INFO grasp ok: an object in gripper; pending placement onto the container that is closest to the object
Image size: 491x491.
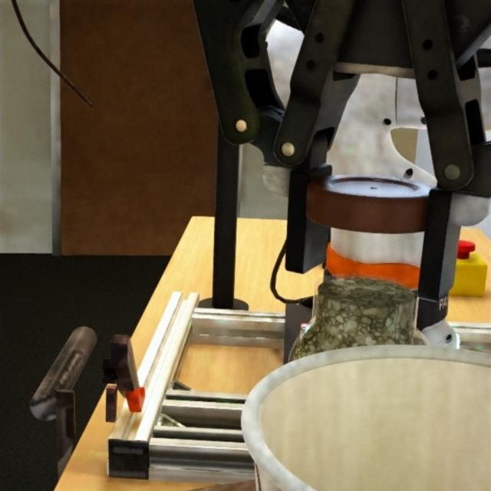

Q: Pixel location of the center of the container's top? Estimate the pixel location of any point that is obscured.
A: (366,288)
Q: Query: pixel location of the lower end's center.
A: (371,219)
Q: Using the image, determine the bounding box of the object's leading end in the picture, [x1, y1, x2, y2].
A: [305, 205, 437, 234]
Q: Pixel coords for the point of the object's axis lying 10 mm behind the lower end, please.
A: (373,190)
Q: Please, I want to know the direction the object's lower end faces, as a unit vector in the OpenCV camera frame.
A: [-0.04, 0.97, 0.24]
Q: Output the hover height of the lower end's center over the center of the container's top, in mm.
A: 25.5 mm
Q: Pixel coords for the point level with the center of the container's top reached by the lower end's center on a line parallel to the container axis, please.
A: (365,289)
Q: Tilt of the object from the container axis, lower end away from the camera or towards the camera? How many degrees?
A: Towards, 1°
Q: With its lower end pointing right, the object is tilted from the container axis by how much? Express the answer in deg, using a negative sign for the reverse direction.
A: 0
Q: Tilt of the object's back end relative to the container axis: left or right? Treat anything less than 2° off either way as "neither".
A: neither
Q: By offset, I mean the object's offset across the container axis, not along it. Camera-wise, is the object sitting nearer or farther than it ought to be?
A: nearer
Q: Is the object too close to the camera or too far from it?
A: Too close
